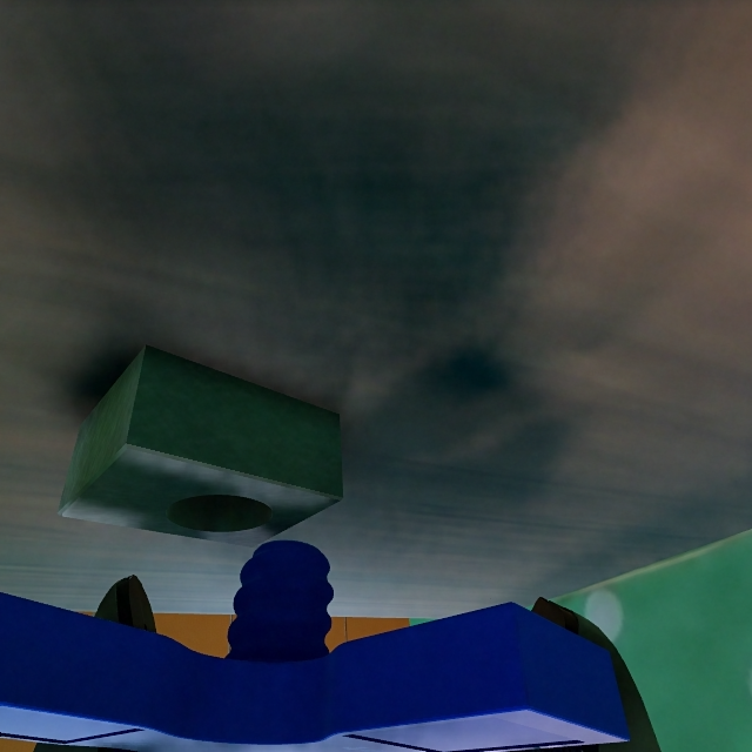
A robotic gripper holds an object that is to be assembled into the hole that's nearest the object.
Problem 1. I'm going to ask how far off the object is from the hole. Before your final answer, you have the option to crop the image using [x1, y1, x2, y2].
[20, 302, 470, 752]
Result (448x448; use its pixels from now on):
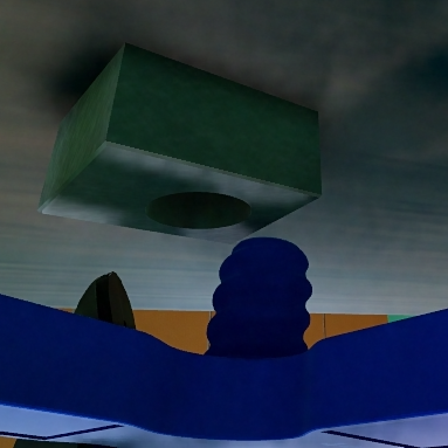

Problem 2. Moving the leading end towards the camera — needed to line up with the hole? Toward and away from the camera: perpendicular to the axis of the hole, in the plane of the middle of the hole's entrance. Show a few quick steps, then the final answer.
Leading end at (269, 250), hole at (199, 211)
Gap along the axis ≈ 5.4 mm
Pushed straight in, it lands at (270, 228)
Its miss has a component of 17.3 px away from the camera
Scale that way ≈ 1.49 px/mm
Offset = 17.3 / 1.49 = 11.6 mm
=> yes

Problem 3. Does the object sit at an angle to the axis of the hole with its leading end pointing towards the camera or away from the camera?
away

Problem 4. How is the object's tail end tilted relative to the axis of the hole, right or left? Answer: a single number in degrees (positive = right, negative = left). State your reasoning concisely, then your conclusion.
Leading end at (269, 250)
30 mm back along its center line: (252, 393)
If it were straight, that would be at (268, 395)
The difference has a component of 16.5 px left
At about 4.92 px/mm, that's 16.5 / 4.92 = 3.4 mm
Its tail end leans asin(3.4 / 30) = 7° that way, so its leading end points right
=> -7

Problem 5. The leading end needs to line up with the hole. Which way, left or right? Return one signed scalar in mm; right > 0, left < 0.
-16.3

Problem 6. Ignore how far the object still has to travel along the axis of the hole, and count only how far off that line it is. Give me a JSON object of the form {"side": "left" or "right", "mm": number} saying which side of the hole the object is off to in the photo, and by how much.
{"side": "right", "mm": 16.3}
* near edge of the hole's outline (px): (197, 191)
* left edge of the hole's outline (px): (145, 212)
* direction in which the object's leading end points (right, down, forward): [0.02, -0.76, 0.65]
